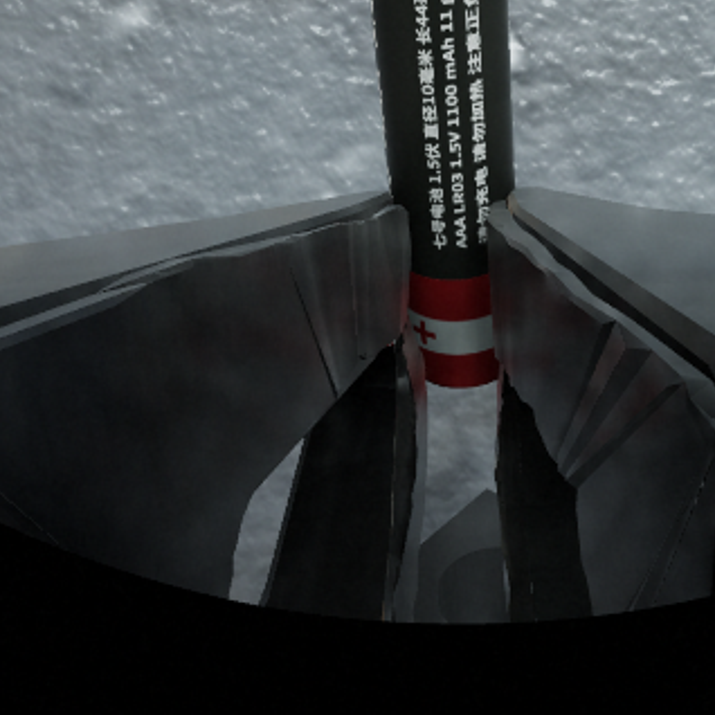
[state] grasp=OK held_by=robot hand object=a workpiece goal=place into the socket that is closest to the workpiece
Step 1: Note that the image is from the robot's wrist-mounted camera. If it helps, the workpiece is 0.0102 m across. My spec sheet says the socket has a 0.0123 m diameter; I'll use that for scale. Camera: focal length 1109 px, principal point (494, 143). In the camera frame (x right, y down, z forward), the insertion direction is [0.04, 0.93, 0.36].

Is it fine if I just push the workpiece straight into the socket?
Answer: No. Tilt the workpiece's back end 7 degrees away from the camera, pivoting on its leading end. Move the workpiece 1.8 mm right and 2.0 mm away from the camera. Then slide it straight in.
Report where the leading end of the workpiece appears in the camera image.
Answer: (464, 363)
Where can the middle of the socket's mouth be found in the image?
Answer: (497, 590)
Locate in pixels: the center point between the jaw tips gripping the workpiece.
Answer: (458, 277)
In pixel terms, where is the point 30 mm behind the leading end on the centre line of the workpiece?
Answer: (442, 51)
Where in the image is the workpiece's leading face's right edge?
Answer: (521, 359)
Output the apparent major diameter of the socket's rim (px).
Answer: 124 px
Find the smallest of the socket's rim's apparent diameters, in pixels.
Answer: 91 px
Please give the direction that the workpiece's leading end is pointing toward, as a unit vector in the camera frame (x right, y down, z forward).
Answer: [0.04, 0.88, 0.47]
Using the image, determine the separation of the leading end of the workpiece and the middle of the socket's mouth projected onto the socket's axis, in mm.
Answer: 27.7 mm
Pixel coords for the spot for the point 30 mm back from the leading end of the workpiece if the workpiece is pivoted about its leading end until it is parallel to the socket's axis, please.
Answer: (445, 36)
